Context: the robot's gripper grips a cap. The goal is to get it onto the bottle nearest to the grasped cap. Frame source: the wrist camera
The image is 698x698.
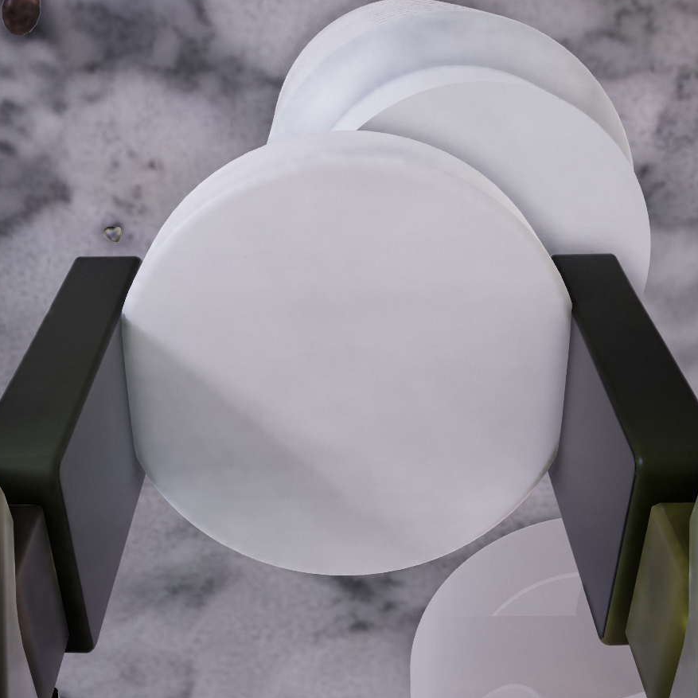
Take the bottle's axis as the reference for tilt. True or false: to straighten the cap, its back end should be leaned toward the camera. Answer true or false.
true

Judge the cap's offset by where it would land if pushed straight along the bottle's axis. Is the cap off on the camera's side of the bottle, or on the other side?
the other side

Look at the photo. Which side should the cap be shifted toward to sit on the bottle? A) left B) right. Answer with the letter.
B

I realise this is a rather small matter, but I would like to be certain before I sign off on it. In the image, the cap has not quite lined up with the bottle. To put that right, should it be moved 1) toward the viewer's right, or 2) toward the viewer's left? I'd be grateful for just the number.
1
